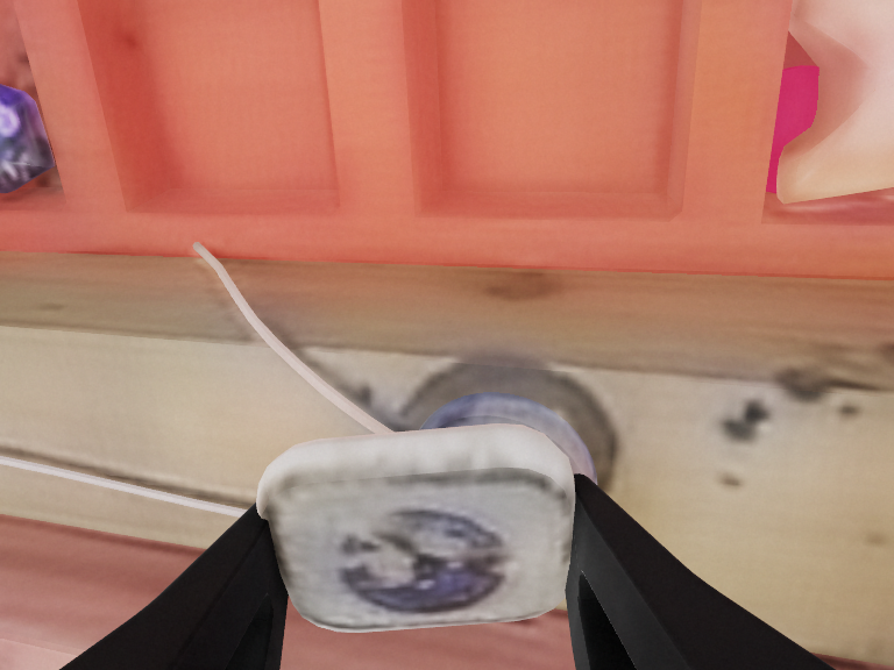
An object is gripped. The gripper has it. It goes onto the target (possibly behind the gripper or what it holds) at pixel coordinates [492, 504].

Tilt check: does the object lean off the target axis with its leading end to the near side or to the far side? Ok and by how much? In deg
near side, 9°
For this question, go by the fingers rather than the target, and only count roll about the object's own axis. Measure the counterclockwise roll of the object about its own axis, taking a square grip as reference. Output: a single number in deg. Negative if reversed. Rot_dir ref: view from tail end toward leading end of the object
6
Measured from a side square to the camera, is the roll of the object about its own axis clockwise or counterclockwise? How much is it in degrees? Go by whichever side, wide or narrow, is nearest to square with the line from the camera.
counterclockwise, 7°
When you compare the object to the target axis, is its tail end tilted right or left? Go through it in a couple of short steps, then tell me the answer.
Leading end at [423, 506]
10 mm back along its center line: [422, 560]
If it were straight, that would be at [405, 548]
The difference has a component of 20.1 px right
At about 6.83 px/mm, that's 20.1 / 6.83 = 2.9 mm
Its tail end leans asin(2.9 / 10) = 17° that way, so its leading end points left
Final answer: right
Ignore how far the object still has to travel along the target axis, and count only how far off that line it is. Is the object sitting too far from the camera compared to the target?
No
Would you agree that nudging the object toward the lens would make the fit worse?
Yes
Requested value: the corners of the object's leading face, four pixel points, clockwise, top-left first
[261, 437], [557, 411], [559, 564], [314, 583]
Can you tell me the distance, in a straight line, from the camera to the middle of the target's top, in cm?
12.9 cm
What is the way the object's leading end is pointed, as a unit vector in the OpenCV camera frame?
[-0.02, -0.60, 0.80]
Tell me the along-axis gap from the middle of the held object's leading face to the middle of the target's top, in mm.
12.9 mm
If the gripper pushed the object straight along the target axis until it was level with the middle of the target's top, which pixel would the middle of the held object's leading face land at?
[442, 461]
